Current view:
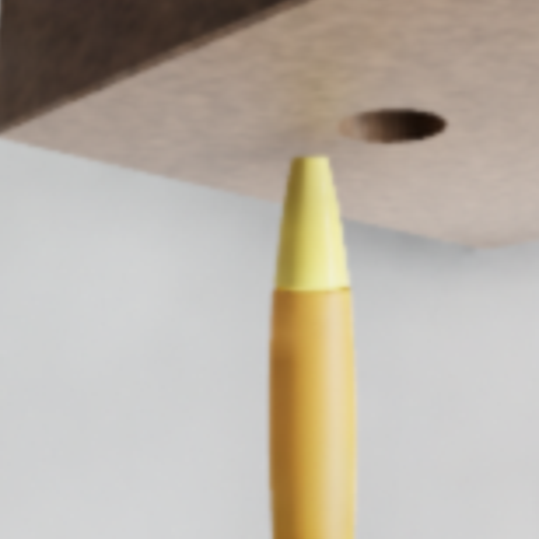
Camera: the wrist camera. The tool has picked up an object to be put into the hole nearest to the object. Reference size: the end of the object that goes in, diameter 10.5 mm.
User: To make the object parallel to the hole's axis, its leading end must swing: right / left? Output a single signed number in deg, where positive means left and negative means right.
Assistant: 0

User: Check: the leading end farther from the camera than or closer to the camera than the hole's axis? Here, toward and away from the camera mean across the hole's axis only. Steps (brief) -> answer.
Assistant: Leading end at (309, 156), hole at (391, 127)
Gap along the axis ≈ 2.3 mm
Pushed straight in, it lands at (309, 138)
Its miss has a component of 9.7 px farther from the camera
Scale that way ≈ 2.53 px/mm
Offset = 9.7 / 2.53 = 3.8 mm
=> Farther

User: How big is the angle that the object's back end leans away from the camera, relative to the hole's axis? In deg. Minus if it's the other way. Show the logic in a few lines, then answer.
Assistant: If it were straight, the object would be seen about 74° from end-on
It's seen about 88° from end-on
Its back end leans 88 - 74 = 14° farther from the camera, so its leading end points closer to the camera
=> +14

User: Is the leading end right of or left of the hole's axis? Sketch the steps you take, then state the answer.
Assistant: Leading end at (309, 156), hole at (391, 127)
Gap along the axis ≈ 2.3 mm
Pushed straight in, it lands at (309, 138)
Its miss has a component of 82.0 px left
Scale that way ≈ 8.49 px/mm
Offset = 82.0 / 8.49 = 9.7 mm
=> Left
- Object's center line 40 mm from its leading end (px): (312, 485)
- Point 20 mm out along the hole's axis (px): (395, 298)
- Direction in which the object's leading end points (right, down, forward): [-0.01, -1.00, 0.05]
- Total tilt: 14°
